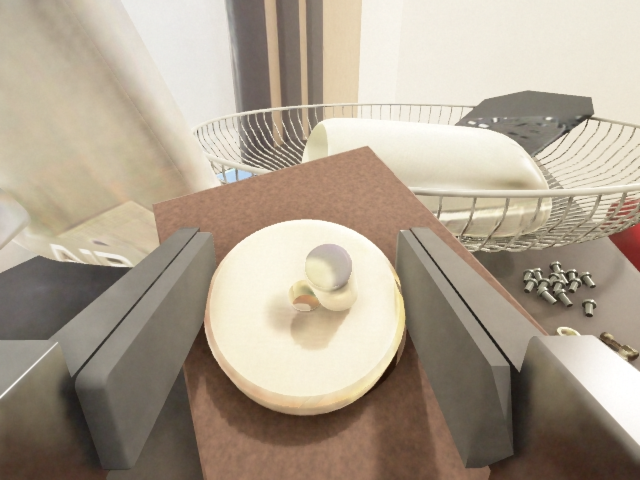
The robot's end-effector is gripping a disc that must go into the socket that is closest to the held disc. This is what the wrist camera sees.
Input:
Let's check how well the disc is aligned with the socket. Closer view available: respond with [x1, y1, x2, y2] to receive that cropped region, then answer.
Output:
[100, 110, 470, 480]
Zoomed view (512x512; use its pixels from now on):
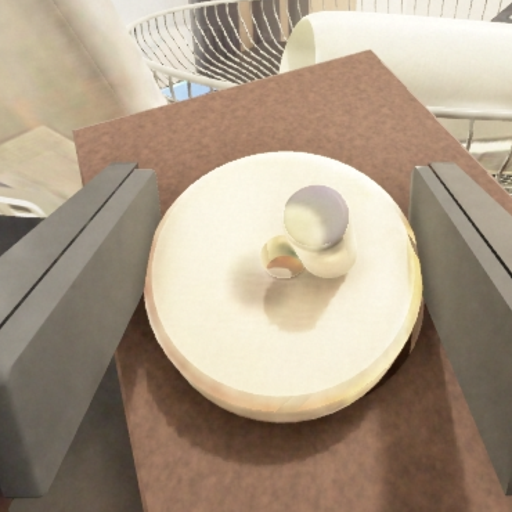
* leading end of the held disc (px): x=285, y=288
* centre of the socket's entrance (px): x=305, y=285
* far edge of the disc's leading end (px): x=282, y=186
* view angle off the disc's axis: 22.0°
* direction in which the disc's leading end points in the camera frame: [-0.02, 0.57, 0.82]
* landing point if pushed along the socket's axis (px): x=286, y=302
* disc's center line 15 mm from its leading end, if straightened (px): x=281, y=236
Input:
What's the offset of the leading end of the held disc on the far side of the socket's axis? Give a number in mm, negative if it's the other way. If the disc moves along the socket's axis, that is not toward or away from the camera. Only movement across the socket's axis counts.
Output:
-3
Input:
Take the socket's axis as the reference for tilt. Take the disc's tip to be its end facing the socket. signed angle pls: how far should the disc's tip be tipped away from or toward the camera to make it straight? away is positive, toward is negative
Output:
-6.6°
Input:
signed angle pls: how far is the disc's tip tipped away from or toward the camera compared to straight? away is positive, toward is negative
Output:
+6.6°
